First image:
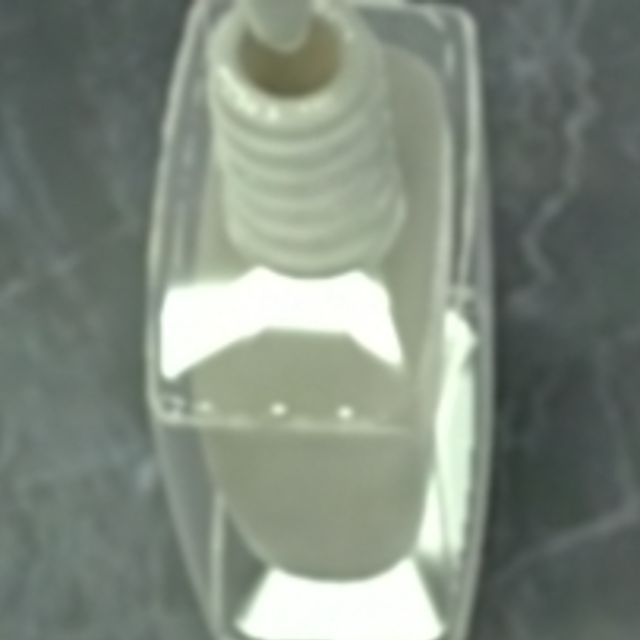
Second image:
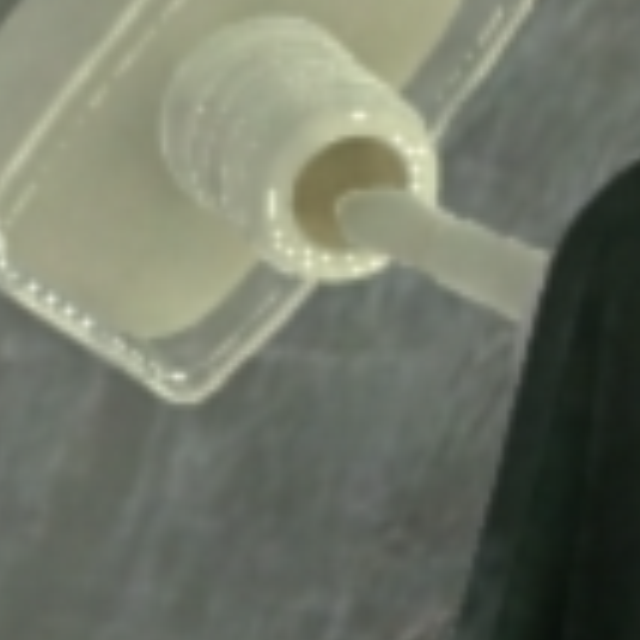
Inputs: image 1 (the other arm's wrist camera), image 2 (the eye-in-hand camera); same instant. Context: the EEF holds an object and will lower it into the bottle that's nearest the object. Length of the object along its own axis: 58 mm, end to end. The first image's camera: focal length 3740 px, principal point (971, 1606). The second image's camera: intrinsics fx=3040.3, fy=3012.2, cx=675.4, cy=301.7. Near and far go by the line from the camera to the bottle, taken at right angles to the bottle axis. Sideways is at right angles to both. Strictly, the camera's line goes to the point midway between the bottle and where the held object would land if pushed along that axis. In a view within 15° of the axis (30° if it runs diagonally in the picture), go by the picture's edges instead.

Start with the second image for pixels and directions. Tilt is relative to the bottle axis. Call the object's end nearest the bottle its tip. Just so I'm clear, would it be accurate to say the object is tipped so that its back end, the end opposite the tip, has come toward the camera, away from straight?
No
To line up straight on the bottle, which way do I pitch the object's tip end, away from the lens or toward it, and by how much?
Away from the lens, 3°
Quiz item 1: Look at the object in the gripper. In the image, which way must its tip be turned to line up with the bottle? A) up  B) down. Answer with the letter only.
A
